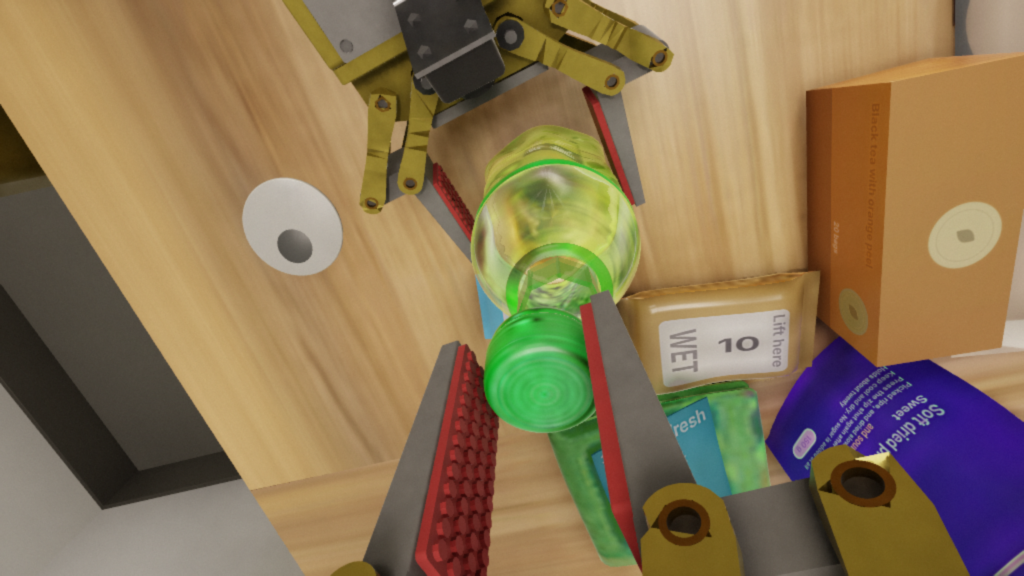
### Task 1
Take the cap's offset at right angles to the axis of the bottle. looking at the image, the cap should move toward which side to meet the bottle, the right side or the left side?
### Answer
the right side
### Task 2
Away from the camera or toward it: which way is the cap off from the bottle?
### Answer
away
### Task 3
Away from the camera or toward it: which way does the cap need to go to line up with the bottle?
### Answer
toward
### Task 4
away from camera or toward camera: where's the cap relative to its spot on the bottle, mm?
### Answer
away from camera, 6.8 mm
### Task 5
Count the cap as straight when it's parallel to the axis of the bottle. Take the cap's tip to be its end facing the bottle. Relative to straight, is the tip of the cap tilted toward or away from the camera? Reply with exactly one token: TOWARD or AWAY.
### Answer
TOWARD
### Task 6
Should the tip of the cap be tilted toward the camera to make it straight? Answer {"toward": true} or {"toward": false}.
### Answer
{"toward": false}
